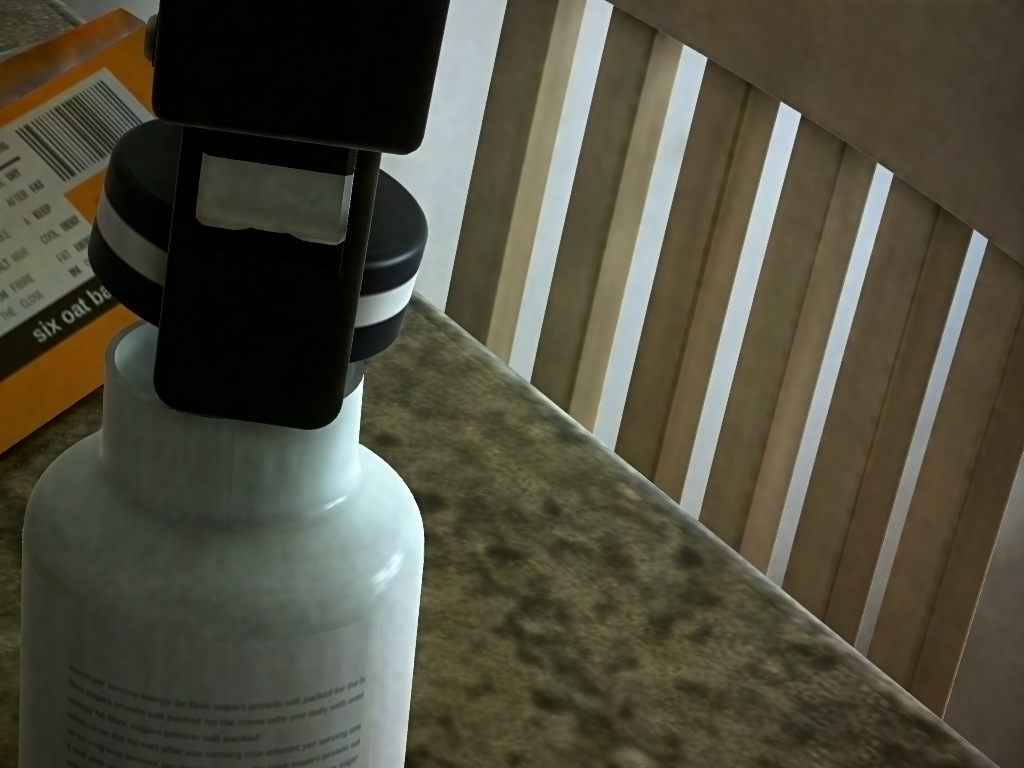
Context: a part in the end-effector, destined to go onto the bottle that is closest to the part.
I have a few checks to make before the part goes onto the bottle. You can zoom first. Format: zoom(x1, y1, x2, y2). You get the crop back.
zoom(0, 0, 550, 550)
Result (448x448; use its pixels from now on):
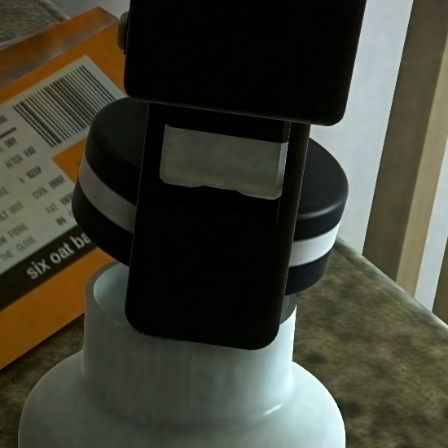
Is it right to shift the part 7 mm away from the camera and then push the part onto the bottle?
Not yet. That move goes the wrong way. Swing the part's top 11° left, pivoting on its bottom. Shift the part 7 mm towards the camera. Then slide it straight on.
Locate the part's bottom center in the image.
[200, 233]
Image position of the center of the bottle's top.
[191, 293]
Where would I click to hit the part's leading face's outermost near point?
[196, 293]
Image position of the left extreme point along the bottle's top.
[85, 287]
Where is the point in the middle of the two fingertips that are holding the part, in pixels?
[208, 269]
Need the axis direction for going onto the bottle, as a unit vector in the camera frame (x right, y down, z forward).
[-0.10, 0.89, 0.44]
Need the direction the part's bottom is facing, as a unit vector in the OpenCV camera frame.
[-0.28, 0.86, 0.43]
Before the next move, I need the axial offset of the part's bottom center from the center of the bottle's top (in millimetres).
7 mm
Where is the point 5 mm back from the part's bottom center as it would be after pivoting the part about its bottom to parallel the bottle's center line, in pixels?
[201, 203]
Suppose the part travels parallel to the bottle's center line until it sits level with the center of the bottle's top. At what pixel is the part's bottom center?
[197, 273]
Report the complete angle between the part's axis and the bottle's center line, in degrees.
11°
